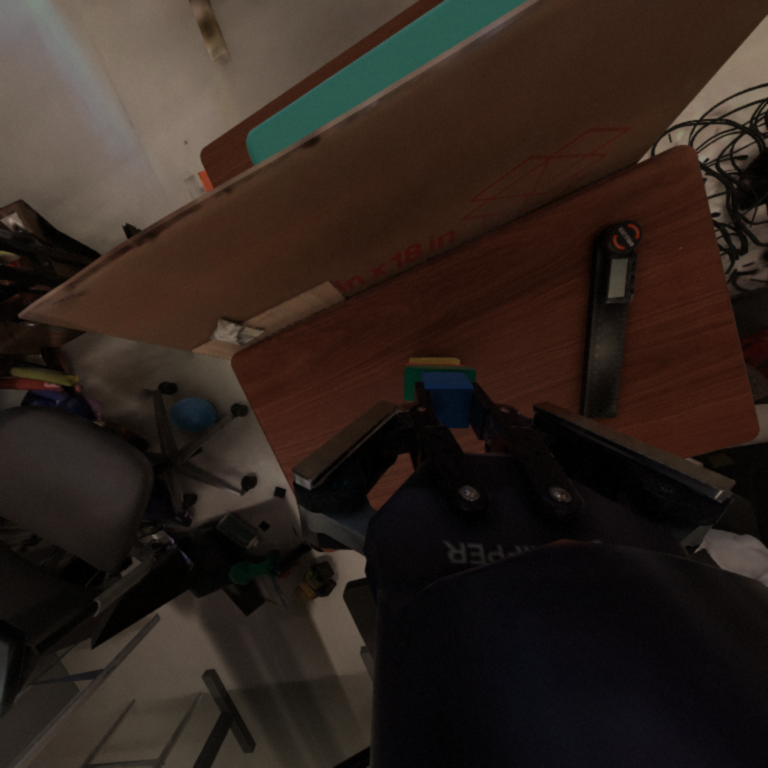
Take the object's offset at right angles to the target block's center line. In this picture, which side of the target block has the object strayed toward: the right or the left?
It has strayed toward the left.
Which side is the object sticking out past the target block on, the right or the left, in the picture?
left
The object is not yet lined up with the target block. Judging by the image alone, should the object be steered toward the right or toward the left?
Toward the right
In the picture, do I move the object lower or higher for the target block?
Move it lower in the picture.
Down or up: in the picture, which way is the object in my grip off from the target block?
up
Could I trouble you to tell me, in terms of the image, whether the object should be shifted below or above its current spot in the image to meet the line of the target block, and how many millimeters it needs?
Below, 2 mm
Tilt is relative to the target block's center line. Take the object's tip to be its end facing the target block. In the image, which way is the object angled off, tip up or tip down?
Tip up
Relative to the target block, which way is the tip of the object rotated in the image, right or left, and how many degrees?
Left, 4 degrees
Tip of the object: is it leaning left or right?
Left.
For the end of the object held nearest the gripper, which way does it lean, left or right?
right
